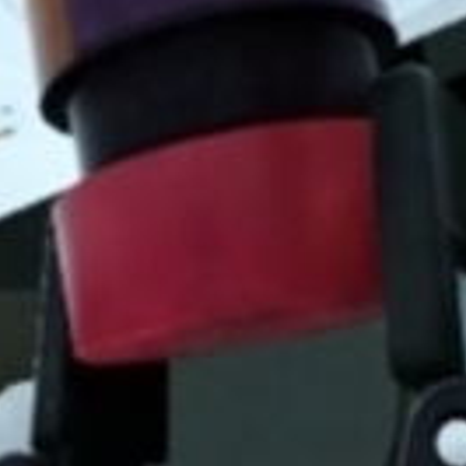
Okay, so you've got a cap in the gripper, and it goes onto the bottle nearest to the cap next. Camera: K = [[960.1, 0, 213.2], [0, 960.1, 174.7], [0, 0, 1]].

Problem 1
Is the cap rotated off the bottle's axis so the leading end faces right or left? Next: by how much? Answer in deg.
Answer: right, 1 degree
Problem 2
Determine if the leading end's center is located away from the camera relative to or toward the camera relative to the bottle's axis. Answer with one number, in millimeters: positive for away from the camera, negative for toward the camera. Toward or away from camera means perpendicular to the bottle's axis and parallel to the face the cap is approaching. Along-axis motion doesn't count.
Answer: +0.3
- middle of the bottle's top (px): (236, 163)
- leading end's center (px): (237, 181)
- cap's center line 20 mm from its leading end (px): (265, 329)
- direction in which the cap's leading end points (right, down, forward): [-0.18, -0.95, 0.24]
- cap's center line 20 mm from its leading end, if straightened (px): (268, 328)
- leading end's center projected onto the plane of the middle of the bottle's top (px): (234, 164)
